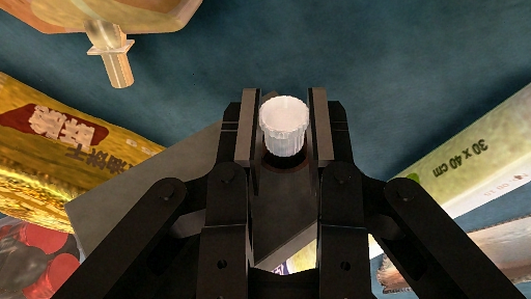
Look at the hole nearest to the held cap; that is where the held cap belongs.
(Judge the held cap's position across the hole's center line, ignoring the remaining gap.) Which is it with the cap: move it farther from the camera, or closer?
Move it farther from the camera, 4.9 mm.
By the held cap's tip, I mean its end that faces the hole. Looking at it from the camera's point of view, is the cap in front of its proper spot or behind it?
front
